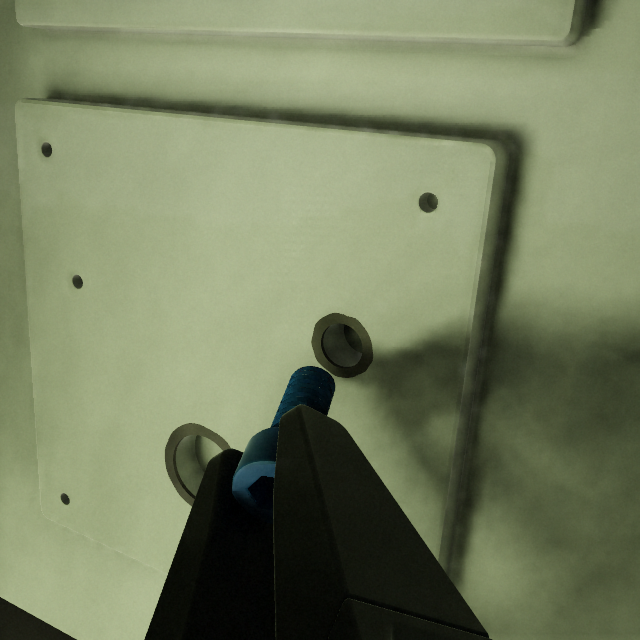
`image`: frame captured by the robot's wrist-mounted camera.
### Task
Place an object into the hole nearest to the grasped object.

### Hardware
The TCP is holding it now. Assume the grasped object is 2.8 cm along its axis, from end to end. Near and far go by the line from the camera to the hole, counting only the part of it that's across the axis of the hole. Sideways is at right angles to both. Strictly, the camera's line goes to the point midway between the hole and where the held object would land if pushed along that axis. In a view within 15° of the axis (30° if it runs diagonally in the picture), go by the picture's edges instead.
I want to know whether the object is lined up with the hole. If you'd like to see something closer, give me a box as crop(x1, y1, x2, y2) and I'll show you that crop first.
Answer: crop(250, 290, 410, 450)
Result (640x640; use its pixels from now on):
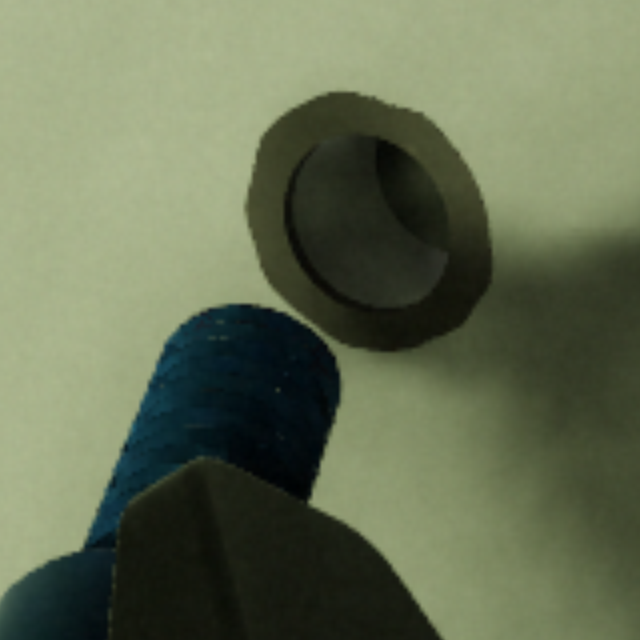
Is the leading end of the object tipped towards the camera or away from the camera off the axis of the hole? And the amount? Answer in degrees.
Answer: Away, 4 degrees
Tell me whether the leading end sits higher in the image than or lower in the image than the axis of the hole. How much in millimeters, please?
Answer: Lower, 3.0 mm
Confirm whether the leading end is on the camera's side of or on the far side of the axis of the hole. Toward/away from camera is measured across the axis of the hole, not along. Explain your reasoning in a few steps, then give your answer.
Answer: Leading end at (252, 373), hole at (365, 224)
Gap along the axis ≈ 9.0 mm
Pushed straight in, it lands at (342, 313)
Its miss has a component of 67.5 px away from the camera
Scale that way ≈ 17.76 px/mm
Offset = 67.5 / 17.76 = 3.8 mm
Final answer: Far side
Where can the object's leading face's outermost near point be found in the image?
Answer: (318, 329)
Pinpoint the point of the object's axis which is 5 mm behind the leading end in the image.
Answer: (228, 440)
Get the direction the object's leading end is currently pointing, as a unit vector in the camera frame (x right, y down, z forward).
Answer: [0.20, -0.50, 0.84]
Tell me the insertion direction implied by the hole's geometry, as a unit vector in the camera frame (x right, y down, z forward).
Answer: [0.47, -0.24, 0.85]
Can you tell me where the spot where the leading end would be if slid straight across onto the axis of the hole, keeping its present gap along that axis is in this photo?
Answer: (275, 279)
